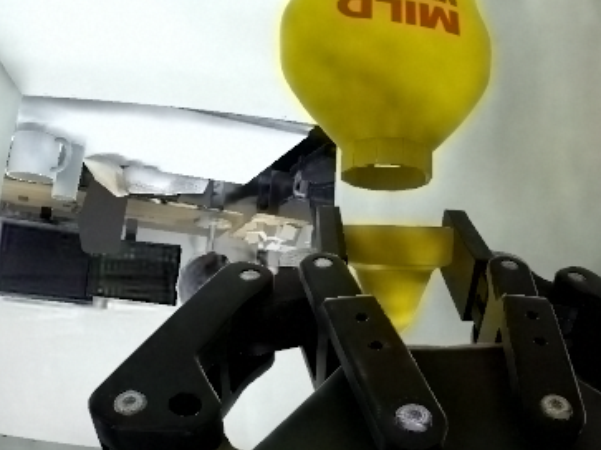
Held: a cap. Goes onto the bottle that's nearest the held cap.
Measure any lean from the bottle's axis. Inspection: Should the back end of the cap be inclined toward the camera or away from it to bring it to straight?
The back end should be inclined 11° toward the camera.
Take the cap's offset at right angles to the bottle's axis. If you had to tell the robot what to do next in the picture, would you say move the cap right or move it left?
I'd say move it left.
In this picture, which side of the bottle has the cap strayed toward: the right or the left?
It has strayed toward the right.
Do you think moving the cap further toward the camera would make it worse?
Yes
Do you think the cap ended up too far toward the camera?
Yes
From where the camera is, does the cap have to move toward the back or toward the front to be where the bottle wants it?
back
